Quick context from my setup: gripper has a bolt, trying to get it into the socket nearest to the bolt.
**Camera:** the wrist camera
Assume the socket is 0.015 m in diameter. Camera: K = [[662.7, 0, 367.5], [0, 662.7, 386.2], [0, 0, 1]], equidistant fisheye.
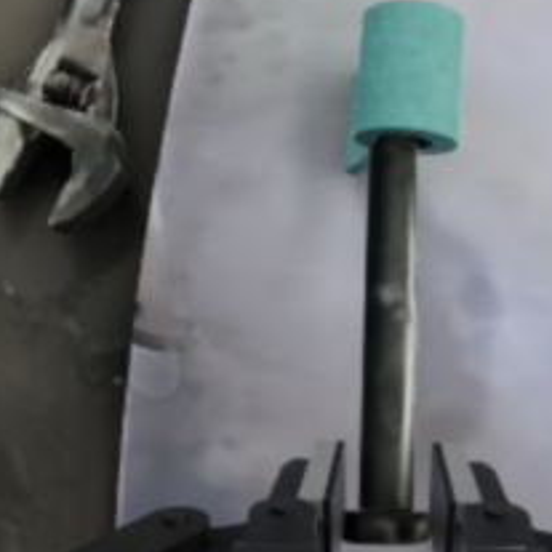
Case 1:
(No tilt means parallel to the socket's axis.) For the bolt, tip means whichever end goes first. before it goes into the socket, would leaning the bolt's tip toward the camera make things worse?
no
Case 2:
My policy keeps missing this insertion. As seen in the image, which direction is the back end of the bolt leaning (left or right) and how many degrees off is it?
Right, 3 degrees
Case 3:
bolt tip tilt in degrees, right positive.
-3
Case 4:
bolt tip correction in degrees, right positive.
3
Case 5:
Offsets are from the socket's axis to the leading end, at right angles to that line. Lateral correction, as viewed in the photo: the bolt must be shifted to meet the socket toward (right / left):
Right
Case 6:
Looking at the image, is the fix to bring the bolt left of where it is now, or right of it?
The fix is to bring it right.
